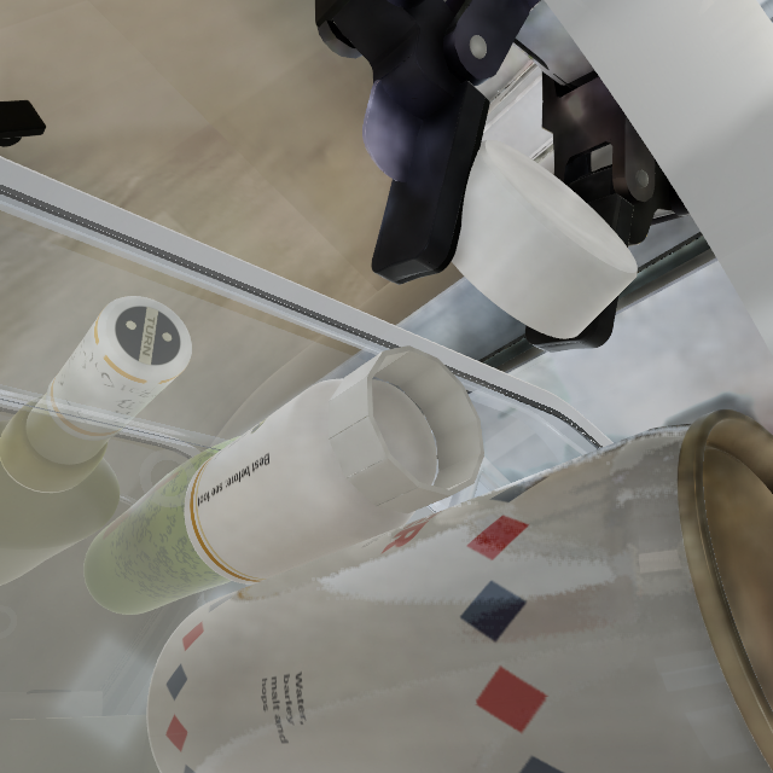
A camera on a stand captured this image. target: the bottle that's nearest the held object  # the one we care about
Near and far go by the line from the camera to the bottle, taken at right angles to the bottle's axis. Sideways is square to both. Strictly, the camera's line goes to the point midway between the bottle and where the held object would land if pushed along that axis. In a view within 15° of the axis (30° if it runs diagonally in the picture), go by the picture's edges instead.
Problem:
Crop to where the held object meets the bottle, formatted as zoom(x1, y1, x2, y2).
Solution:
zoom(270, 120, 720, 570)
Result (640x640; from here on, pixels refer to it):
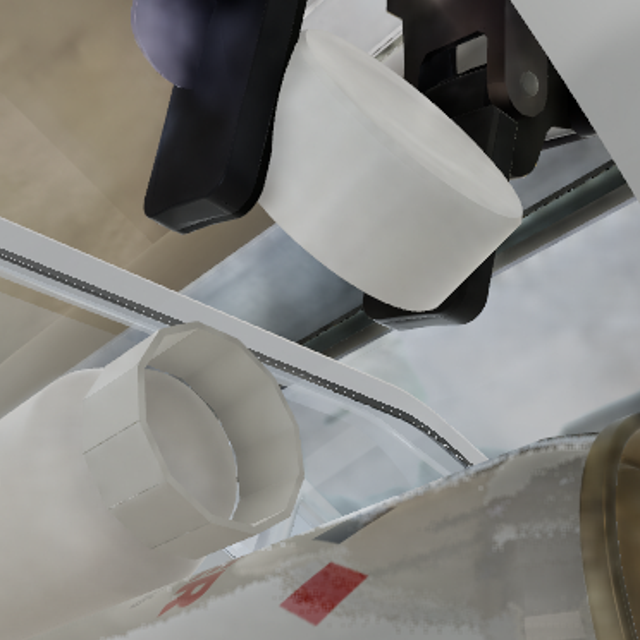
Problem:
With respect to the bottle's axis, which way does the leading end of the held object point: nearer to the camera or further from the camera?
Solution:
nearer
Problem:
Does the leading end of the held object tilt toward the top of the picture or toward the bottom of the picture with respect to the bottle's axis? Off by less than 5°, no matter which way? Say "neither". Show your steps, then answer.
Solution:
Leading end at (334, 211)
10 mm back along its center line: (376, 163)
If it were straight, that would be at (384, 178)
The difference has a component of 16.7 px toward the top of the picture
At about 6.52 px/mm, that's 16.7 / 6.52 = 2.6 mm
Its rear end leans asin(2.6 / 10) = 15° that way, so its leading end points toward the bottom of the picture
So: down
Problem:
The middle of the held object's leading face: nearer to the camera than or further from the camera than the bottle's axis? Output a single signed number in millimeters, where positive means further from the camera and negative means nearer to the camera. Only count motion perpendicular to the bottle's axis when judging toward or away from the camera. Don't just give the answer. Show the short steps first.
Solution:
Leading end at (334, 211), bottle at (226, 423)
Gap along the axis ≈ 28.3 mm
Pushed straight on, it lands at (215, 292)
Its miss has a component of 58.5 px further from the camera
Scale that way ≈ 3.54 px/mm
Offset = 58.5 / 3.54 = 16.5 mm
So: +16.5
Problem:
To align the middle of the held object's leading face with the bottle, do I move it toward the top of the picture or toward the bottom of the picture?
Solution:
down
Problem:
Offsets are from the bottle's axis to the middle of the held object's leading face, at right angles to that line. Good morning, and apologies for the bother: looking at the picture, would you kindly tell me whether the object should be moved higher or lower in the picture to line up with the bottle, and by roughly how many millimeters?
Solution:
Lower, by 20.4 mm
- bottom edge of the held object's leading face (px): (435, 308)
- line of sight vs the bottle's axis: 50°
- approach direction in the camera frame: [-0.64, 0.39, 0.66]
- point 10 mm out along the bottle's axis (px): (269, 400)
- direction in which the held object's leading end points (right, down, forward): [-0.55, 0.64, 0.53]
